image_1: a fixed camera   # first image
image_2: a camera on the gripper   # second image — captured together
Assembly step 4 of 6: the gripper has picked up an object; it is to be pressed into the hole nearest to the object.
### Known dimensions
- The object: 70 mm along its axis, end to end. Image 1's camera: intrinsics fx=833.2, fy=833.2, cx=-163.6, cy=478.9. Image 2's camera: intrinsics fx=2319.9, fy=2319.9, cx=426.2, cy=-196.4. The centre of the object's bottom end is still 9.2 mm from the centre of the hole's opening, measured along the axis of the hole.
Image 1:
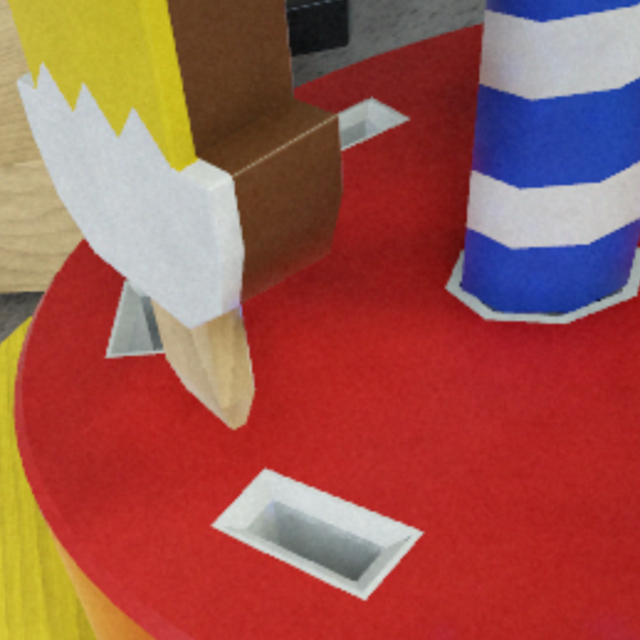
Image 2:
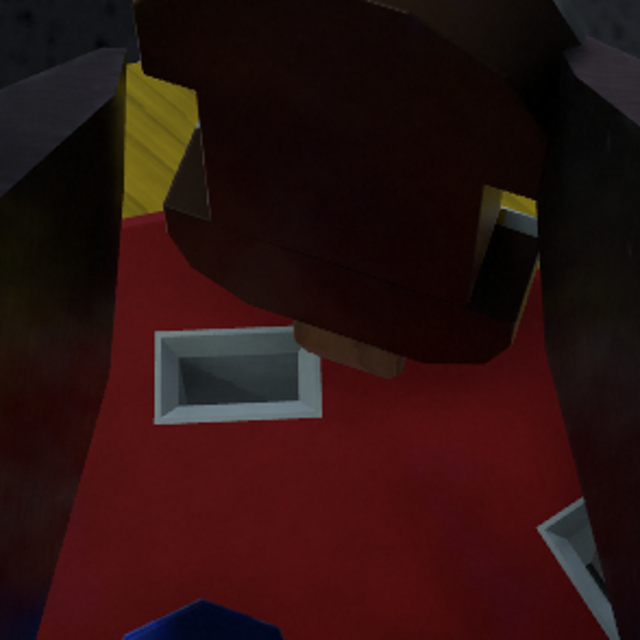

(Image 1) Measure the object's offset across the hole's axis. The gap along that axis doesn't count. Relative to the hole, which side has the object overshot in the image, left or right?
Left
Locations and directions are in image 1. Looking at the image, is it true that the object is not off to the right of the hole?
Yes
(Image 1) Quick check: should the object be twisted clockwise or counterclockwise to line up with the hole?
counterclockwise
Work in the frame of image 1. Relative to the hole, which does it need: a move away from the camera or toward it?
toward
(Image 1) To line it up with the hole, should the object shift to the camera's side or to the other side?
the camera's side
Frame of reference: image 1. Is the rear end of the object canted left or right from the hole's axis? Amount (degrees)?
Left, 0.8°
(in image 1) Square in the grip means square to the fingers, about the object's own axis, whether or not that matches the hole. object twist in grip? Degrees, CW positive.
+19.0°
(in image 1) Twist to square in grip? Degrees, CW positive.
-19.0°
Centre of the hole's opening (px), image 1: [310, 529]
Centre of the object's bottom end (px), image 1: [215, 405]
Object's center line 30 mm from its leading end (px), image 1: [147, 94]
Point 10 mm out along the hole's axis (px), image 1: [303, 454]
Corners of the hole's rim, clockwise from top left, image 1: [268, 480], [402, 535], [359, 584], [228, 523]
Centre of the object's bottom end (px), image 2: [351, 358]
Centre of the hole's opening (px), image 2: [237, 374]
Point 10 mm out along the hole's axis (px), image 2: [232, 334]
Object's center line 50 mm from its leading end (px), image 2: [358, 89]
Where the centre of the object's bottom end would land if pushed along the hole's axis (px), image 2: [351, 394]
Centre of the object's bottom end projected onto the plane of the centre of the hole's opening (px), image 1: [228, 471]
